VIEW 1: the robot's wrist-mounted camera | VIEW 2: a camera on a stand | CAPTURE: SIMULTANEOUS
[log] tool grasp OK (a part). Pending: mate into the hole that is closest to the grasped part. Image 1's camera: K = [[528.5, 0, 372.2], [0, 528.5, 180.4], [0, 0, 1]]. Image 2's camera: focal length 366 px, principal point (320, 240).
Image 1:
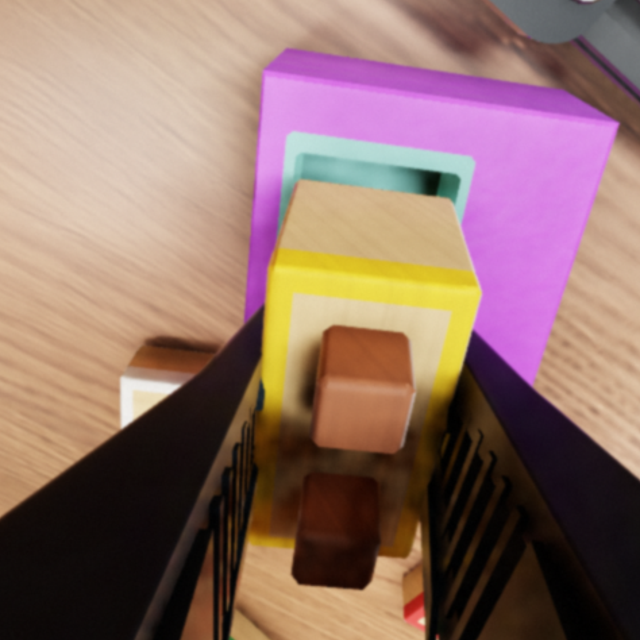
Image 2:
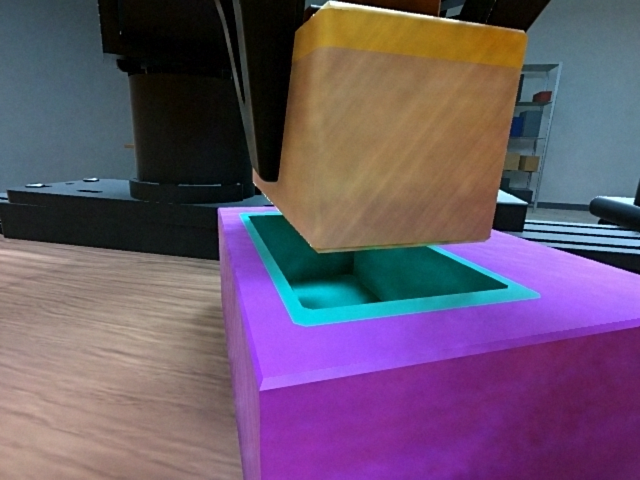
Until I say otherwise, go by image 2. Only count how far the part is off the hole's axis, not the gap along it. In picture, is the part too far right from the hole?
No
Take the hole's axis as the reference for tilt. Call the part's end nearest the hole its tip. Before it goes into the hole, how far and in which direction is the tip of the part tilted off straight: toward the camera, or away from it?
2° away from the camera
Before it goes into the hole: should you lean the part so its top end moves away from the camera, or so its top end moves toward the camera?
away
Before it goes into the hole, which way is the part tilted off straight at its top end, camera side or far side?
Camera side
